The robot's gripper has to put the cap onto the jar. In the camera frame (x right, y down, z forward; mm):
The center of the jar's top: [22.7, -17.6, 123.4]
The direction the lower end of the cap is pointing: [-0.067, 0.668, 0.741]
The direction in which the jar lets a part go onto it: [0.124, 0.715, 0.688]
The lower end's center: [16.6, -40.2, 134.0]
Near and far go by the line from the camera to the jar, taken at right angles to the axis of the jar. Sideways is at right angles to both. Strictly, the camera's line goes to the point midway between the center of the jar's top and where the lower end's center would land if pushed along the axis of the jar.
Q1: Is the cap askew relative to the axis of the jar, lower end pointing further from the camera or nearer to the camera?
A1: further
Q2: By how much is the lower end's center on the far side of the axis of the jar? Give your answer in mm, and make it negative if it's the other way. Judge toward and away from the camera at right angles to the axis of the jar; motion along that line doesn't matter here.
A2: 22.7
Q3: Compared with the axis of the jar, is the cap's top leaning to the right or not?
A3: yes
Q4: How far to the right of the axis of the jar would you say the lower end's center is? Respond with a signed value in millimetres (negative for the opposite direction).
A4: -7.2
